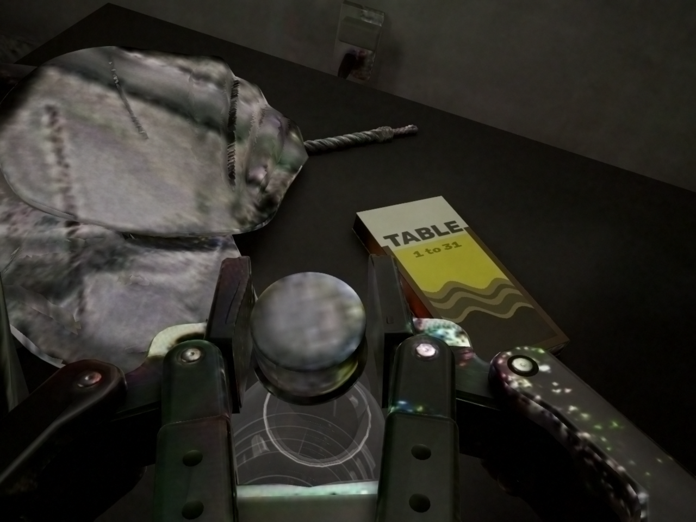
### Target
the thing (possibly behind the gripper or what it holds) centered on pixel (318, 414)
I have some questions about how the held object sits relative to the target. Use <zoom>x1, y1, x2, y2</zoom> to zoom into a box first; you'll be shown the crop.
<zoom>150, 250, 410, 510</zoom>
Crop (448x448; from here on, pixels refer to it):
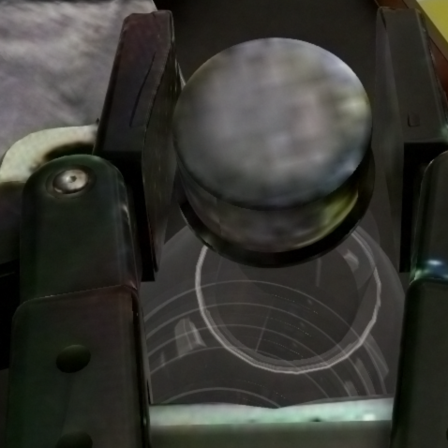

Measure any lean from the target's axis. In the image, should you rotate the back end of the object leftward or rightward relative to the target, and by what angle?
Rightward, 8°

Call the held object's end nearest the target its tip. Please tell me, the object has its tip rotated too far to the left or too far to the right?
Too far to the right.

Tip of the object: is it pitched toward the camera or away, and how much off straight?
Away, 11°

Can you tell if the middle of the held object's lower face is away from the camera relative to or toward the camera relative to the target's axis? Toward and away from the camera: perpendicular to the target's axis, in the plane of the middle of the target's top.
Away

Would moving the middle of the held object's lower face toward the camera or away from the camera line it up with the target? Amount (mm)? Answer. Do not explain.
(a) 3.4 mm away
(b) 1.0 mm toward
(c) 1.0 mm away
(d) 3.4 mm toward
d

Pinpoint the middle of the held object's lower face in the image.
(275,174)

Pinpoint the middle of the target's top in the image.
(290,283)

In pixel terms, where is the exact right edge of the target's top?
(392,311)

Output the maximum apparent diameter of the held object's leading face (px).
200

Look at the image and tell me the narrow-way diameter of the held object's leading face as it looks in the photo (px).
179

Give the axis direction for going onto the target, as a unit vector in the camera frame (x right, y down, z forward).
[-0.19, 0.70, 0.69]

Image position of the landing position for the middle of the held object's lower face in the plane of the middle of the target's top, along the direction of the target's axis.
(255,256)
